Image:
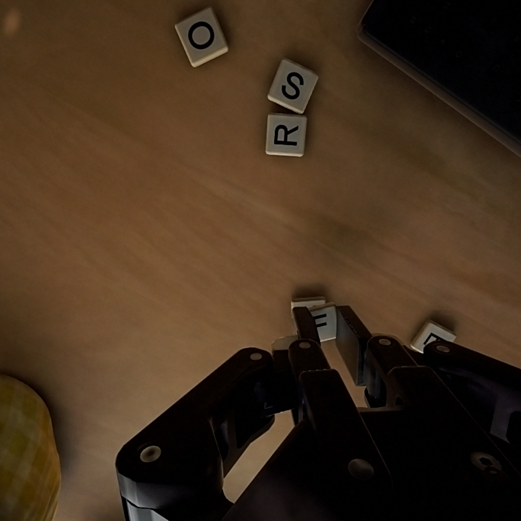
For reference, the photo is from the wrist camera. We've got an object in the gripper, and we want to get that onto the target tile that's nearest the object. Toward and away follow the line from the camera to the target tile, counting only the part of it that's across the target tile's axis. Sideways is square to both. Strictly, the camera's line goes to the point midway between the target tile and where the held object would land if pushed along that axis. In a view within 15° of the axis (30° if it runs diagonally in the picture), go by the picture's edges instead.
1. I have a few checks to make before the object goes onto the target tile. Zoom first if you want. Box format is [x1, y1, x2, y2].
[270, 270, 370, 370]
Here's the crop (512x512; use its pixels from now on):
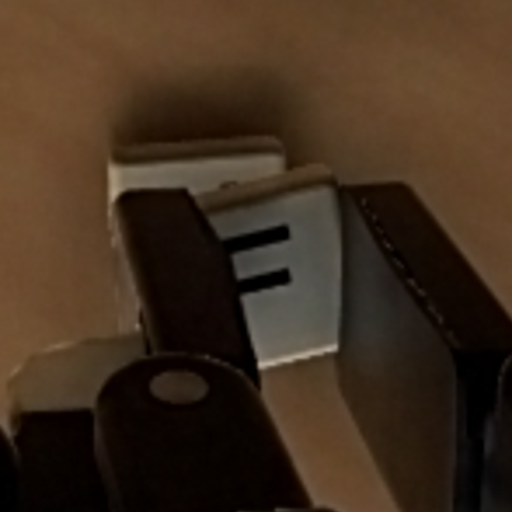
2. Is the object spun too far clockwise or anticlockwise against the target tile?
anticlockwise
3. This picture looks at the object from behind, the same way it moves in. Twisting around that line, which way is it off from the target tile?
Counterclockwise.
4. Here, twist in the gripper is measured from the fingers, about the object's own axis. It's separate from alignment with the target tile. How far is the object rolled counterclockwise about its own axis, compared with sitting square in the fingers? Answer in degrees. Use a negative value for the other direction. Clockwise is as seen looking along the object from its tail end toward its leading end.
13
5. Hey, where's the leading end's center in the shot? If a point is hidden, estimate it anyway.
(253,265)
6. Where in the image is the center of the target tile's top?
(201,234)
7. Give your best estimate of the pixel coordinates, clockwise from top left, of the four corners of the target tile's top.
(109,157), (288,144), (292,309), (117,322)
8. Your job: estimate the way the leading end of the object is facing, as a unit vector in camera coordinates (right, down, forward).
[-0.03, -0.27, 0.96]
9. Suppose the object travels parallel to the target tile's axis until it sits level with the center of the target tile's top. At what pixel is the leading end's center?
(231,218)
